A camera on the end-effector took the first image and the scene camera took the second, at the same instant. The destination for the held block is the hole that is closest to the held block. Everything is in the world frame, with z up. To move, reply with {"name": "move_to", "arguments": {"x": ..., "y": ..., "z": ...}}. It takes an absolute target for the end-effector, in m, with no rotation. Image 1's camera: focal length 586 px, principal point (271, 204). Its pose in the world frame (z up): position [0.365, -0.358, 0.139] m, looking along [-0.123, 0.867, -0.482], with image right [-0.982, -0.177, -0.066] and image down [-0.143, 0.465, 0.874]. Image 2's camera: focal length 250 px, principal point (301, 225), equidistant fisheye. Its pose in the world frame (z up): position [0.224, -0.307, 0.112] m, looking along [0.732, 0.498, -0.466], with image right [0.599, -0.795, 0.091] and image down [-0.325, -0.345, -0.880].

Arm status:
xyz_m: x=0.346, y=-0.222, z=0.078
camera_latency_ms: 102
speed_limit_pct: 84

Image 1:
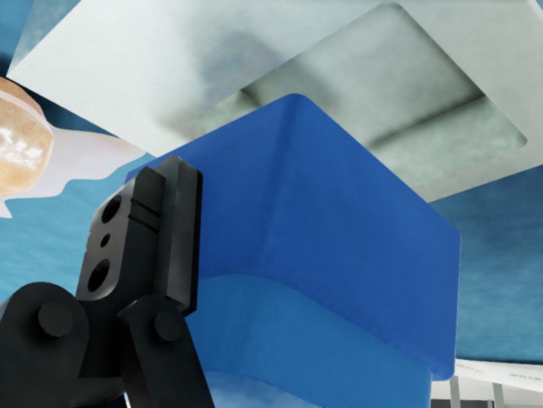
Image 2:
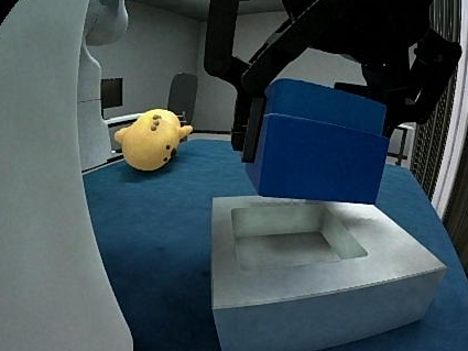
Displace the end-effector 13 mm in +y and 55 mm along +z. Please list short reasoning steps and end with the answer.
Now at x=0.346, y=-0.222, z=0.078
Move by x=0.000, y=0.013, z=0.055
x: 0.346 + 0.000 = 0.346
y: -0.222 + 0.013 = -0.209
z: 0.078 + 0.055 = 0.133
Final answer: {"name": "move_to", "arguments": {"x": 0.346, "y": -0.209, "z": 0.133}}

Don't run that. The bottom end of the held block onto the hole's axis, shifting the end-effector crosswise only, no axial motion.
{"name": "move_to", "arguments": {"x": 0.329, "y": -0.228, "z": 0.078}}

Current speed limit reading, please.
84%
